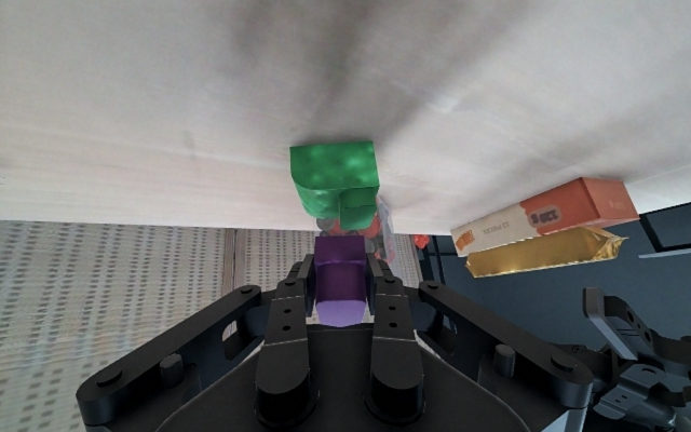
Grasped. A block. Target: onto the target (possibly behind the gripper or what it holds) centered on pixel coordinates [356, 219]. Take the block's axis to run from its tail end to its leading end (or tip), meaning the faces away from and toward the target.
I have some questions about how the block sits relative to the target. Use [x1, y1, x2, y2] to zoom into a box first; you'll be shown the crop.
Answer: [250, 180, 430, 360]
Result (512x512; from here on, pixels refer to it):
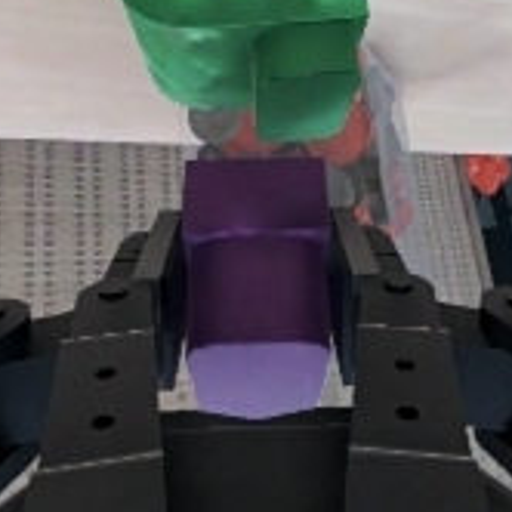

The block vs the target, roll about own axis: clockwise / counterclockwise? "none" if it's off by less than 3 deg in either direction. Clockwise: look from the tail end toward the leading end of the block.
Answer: none

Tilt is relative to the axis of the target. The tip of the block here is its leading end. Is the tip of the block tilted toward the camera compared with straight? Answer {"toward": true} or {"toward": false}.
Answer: {"toward": false}

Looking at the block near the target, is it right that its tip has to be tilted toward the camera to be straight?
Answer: Yes

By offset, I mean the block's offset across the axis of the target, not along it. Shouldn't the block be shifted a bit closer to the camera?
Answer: No

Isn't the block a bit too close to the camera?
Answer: Yes
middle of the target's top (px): (303, 112)
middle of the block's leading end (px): (256, 225)
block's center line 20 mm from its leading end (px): (257, 302)
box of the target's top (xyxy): [255, 72, 361, 142]
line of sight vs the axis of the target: 72 deg
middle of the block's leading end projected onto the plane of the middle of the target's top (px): (244, 106)
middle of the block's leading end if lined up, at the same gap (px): (317, 225)
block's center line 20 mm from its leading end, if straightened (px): (264, 308)
